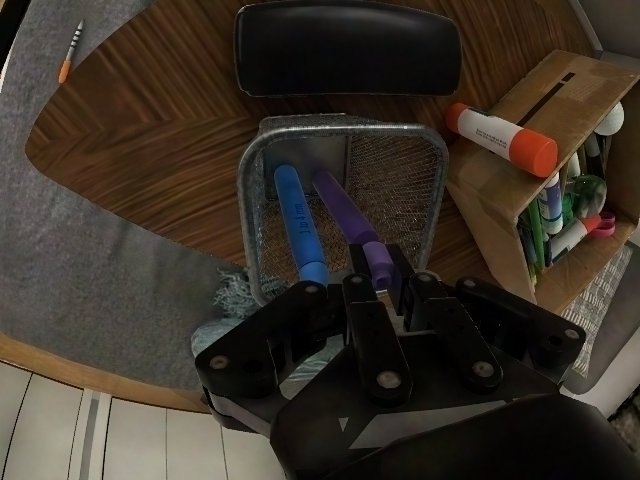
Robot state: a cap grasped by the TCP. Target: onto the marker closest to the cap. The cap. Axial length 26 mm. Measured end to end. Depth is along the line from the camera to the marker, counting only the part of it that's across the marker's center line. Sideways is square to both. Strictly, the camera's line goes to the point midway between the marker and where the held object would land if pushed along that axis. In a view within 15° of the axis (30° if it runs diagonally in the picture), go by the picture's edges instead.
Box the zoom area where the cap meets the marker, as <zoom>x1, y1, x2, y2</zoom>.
<zoom>340, 200, 440, 300</zoom>
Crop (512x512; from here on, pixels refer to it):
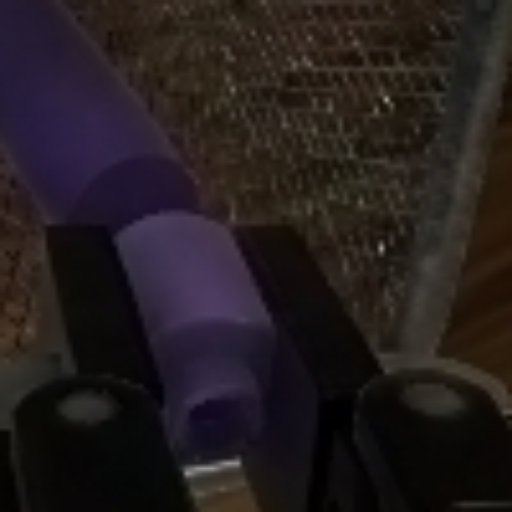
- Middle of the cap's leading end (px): (169, 273)
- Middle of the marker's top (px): (134, 215)
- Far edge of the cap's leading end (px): (201, 326)
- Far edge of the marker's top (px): (162, 259)
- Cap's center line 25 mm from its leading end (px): (214, 419)
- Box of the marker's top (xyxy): [67, 155, 199, 272]
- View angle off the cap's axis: 34°
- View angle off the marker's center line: 41°
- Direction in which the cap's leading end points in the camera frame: [-0.03, -0.50, 0.86]
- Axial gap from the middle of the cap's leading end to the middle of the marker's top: 11.4 mm
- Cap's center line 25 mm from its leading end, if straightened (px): (268, 427)
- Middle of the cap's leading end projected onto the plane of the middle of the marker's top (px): (130, 213)

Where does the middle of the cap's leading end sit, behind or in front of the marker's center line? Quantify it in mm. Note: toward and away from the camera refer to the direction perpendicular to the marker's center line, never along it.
In front, 0.6 mm

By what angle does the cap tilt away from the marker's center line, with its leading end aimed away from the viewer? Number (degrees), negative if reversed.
10

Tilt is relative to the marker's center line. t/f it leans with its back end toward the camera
true

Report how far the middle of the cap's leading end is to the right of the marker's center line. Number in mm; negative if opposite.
-0.3

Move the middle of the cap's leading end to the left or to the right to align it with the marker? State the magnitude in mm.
Right, 0.3 mm
